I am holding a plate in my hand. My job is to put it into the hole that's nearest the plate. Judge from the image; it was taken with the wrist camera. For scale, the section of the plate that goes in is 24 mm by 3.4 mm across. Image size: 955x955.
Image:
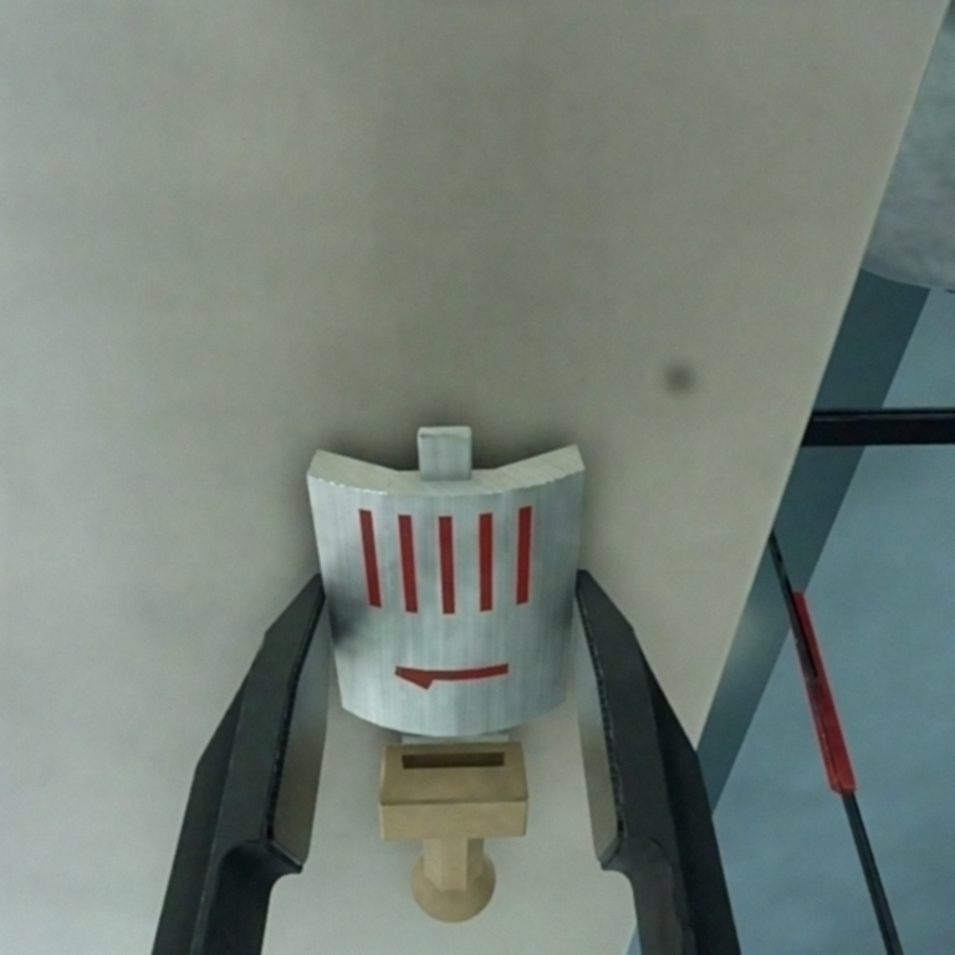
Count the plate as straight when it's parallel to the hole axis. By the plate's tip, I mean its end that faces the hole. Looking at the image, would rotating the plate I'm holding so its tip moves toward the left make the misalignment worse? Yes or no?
No
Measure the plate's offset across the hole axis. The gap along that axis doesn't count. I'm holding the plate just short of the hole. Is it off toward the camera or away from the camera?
It's off toward the camera.
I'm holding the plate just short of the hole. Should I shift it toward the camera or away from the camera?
I should shift it away from the camera.
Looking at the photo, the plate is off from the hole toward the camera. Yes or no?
Yes
